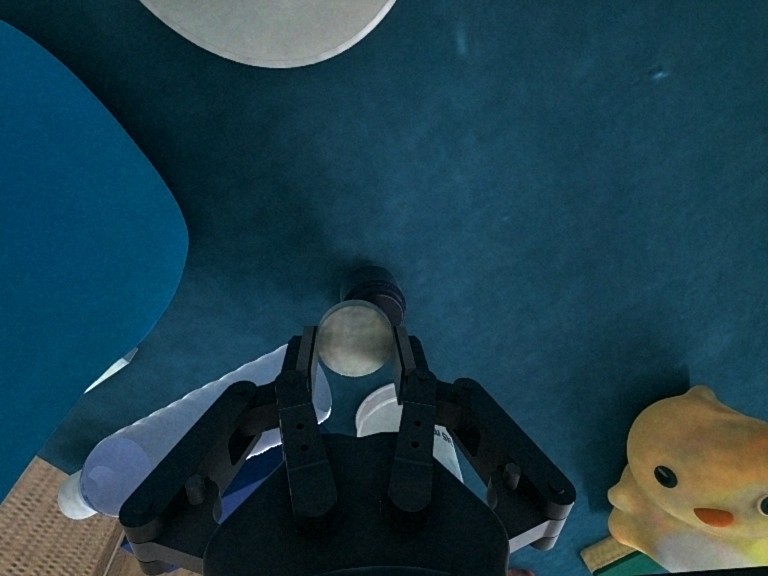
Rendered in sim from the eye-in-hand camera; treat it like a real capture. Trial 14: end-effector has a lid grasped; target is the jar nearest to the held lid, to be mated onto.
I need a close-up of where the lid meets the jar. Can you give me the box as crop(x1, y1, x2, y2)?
crop(250, 250, 420, 420)
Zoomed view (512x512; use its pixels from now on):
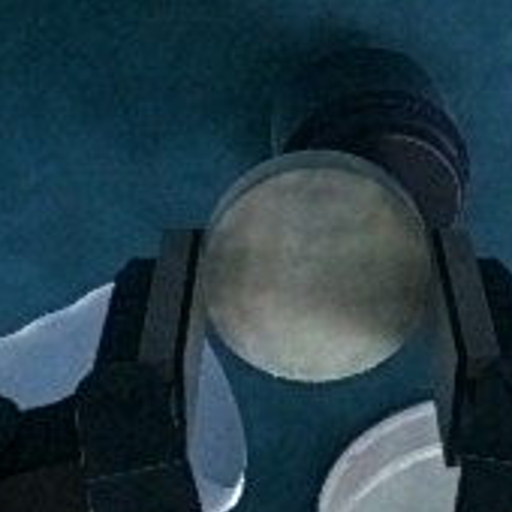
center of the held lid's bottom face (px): (316, 254)
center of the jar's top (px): (382, 206)
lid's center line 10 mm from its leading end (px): (317, 277)
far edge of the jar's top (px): (396, 275)
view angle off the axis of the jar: 33.3°
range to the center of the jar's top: 22.3 cm
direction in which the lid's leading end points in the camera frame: [-0.09, -0.27, 0.96]
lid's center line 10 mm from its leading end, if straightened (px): (321, 287)
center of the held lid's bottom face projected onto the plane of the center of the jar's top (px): (307, 199)

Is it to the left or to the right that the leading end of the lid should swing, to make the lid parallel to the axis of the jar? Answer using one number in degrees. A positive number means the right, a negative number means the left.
-2.0

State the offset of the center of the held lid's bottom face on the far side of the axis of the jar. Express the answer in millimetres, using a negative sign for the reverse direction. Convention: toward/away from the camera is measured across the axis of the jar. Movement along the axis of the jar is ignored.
-5.5

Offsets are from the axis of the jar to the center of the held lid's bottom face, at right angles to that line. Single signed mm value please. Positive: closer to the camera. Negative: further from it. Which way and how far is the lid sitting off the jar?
5.5

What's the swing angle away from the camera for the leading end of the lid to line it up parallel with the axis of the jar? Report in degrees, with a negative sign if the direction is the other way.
-12.2

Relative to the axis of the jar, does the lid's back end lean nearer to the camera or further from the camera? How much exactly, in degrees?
12.2° nearer
